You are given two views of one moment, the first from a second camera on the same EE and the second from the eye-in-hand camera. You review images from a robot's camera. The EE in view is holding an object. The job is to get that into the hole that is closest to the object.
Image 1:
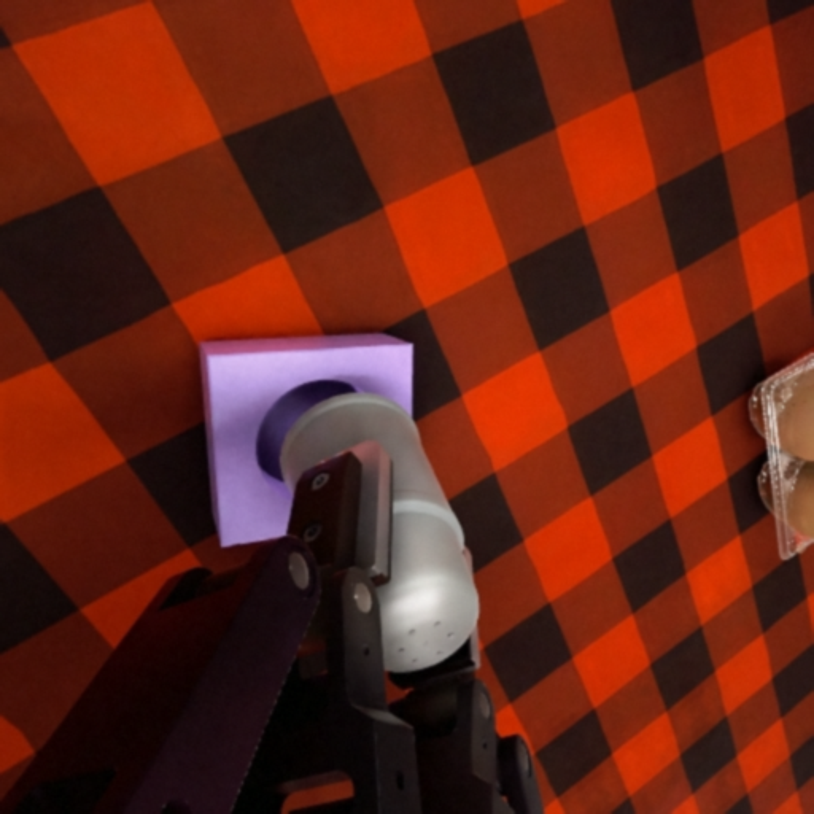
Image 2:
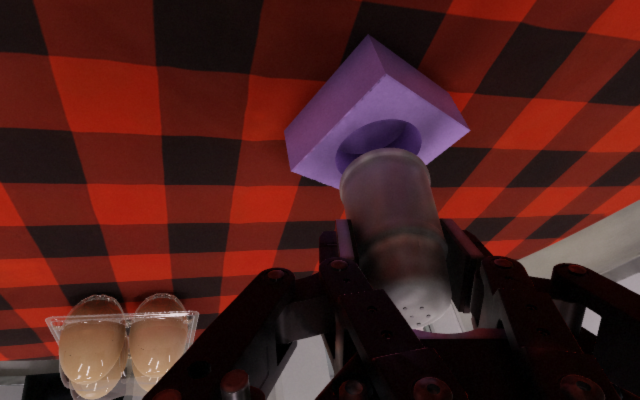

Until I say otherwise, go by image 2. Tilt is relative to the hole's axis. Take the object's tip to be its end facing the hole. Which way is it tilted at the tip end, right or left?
right
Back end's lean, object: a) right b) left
b
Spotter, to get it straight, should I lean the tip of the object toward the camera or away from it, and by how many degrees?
Toward the camera, 16°
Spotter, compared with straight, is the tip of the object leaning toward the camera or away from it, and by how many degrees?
Away from the camera, 16°
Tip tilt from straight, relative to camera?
16° away from the camera.
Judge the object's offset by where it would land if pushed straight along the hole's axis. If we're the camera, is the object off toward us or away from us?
away from us
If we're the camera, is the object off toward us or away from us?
away from us
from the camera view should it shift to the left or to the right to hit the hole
to the right
